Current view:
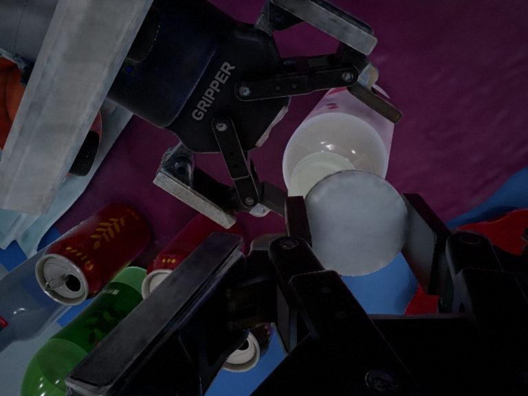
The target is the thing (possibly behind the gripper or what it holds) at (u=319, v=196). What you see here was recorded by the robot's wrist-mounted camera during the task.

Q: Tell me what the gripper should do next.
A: Swing the grasped cap's rear end 12° to the left and 11° further from the camera, pivoting on its leading end. Shift the grasped cap 16 mm to the left and 25 mm further from the camera. Then push it straight on.
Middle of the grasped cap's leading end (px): (350, 218)
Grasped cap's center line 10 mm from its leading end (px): (354, 227)
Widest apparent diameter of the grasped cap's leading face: 104 px
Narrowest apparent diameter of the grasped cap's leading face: 95 px
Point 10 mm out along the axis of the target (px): (316, 204)
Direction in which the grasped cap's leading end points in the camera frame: [0.04, -0.30, 0.95]
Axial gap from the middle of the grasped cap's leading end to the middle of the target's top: 62 mm
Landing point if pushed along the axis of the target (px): (363, 164)
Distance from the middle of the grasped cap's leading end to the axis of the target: 30 mm
